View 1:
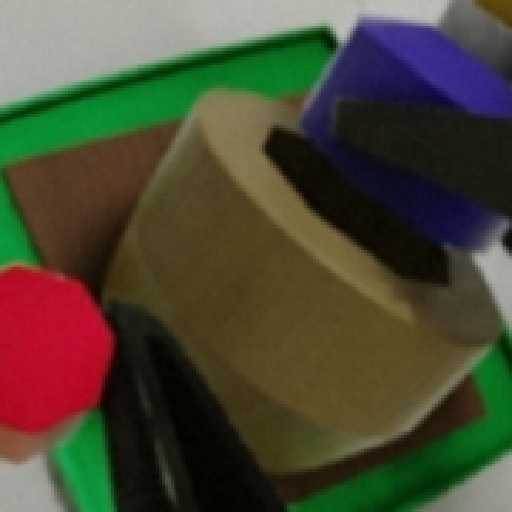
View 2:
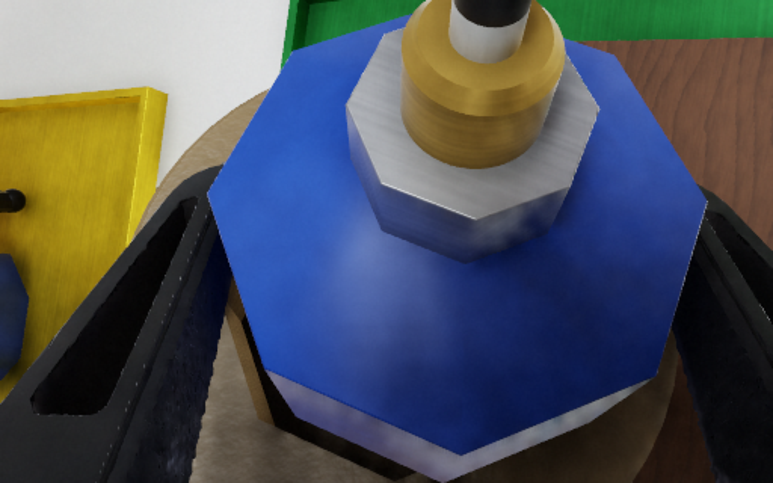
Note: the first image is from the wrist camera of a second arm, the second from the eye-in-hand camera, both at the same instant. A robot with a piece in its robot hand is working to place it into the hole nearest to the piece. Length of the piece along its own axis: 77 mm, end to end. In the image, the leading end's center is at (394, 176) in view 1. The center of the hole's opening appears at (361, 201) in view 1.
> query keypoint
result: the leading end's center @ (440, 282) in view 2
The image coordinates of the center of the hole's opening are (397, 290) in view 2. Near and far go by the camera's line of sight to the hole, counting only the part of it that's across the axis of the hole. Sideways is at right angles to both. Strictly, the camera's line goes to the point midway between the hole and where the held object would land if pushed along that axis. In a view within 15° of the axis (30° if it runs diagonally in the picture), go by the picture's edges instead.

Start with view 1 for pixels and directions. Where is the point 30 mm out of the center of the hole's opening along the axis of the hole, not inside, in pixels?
(419, 121)
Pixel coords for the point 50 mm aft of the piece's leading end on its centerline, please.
(485, 37)
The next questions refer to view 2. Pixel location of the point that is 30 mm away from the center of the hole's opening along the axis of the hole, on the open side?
(399, 232)
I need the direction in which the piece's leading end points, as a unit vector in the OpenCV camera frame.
[0.01, 0.40, 0.92]
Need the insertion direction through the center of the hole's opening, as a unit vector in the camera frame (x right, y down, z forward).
[0.00, 0.37, 0.93]
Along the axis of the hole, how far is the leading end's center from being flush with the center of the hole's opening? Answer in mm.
11 mm
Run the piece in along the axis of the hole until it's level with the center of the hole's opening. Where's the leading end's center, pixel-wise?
(437, 300)
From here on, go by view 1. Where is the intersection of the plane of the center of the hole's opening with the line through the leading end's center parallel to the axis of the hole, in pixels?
(374, 203)
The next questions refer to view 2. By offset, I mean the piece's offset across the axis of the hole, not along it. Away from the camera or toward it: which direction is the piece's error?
Toward the camera.
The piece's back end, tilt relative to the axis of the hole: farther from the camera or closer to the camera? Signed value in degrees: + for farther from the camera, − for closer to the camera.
1.8
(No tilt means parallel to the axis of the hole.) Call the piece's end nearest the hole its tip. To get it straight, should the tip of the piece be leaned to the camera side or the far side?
Lean it 1.8° to the far side.
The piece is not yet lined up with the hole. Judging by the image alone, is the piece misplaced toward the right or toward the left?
Toward the right
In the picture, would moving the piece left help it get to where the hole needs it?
Yes
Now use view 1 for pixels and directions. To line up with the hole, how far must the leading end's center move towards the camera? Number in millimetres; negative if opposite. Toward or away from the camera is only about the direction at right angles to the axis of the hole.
7
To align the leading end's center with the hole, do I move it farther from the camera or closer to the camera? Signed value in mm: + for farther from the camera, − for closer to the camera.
-7
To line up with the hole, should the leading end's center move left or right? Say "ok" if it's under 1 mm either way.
Left
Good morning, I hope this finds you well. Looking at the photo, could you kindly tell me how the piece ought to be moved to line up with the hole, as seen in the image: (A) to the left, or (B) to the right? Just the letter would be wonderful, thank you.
A
